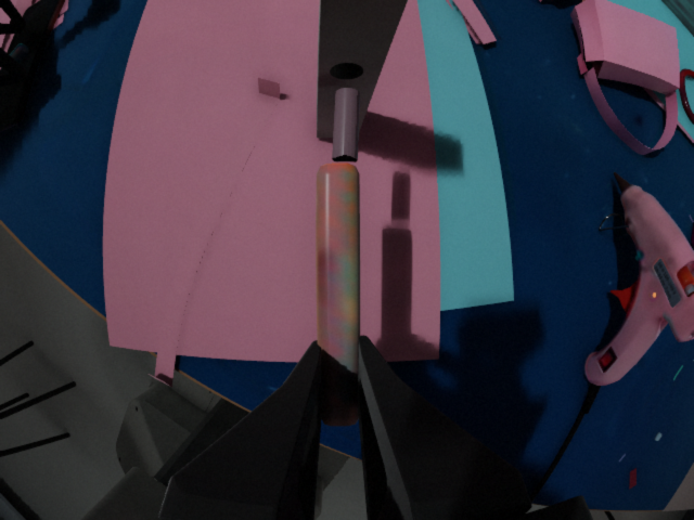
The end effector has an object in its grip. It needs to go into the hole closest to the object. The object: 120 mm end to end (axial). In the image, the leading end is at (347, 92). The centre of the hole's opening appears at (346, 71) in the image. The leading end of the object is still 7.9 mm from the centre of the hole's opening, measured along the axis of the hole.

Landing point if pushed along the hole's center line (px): (347, 75)
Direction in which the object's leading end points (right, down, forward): [0.00, -1.00, -0.03]
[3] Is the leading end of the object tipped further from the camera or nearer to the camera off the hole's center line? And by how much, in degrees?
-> 1° nearer
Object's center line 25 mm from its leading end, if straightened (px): (349, 156)
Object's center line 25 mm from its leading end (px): (347, 156)
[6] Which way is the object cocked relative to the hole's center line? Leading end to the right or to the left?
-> Right
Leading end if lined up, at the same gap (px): (347, 89)
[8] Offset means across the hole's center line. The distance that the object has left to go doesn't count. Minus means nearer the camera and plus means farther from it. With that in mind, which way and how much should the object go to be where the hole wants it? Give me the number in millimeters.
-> -2.6 mm
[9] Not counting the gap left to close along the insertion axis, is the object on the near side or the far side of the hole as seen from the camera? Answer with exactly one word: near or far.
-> far
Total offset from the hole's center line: 2.6 mm
